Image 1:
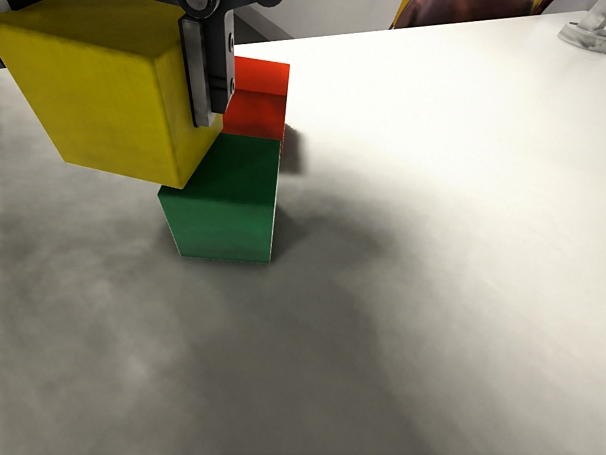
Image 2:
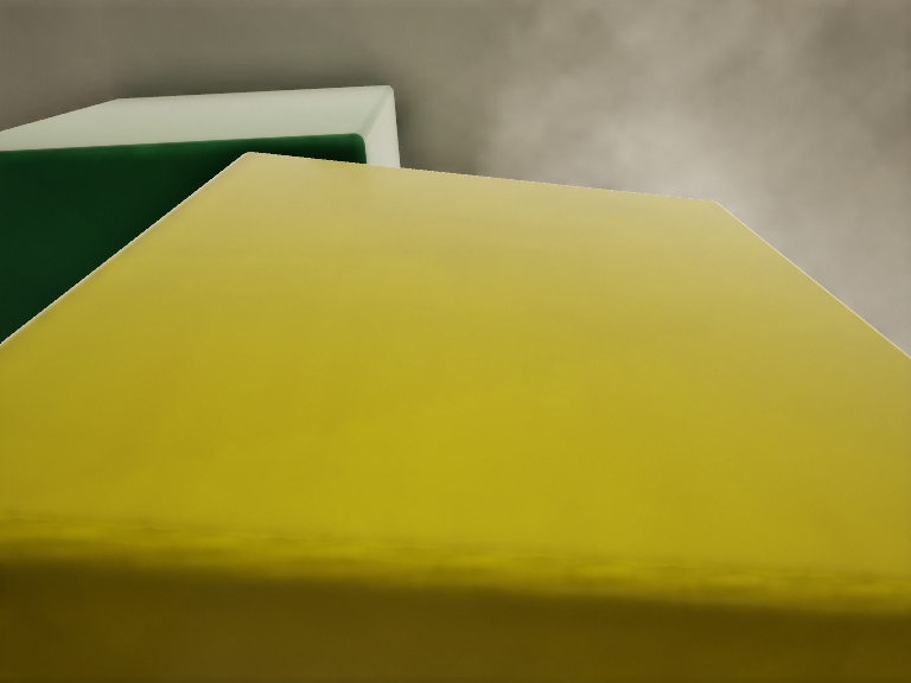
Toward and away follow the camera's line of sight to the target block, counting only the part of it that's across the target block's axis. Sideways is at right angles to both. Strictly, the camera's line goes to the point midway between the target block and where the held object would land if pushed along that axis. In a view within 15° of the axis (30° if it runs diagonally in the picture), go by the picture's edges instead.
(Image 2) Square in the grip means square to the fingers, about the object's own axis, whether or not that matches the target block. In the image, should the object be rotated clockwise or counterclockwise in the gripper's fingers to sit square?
counterclockwise
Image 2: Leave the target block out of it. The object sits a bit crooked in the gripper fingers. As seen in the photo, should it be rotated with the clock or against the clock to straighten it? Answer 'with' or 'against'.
against
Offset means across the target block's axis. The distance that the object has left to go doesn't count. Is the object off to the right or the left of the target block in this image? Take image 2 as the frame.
The right
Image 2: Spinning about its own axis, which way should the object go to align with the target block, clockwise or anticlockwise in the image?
It should go anticlockwise.
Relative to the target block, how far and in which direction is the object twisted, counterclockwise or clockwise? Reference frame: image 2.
It's twisted 9° clockwise.
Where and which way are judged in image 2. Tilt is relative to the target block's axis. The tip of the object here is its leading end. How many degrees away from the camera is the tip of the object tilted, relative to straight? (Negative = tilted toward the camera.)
-2°
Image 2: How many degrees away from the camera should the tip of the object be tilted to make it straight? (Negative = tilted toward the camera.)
2°
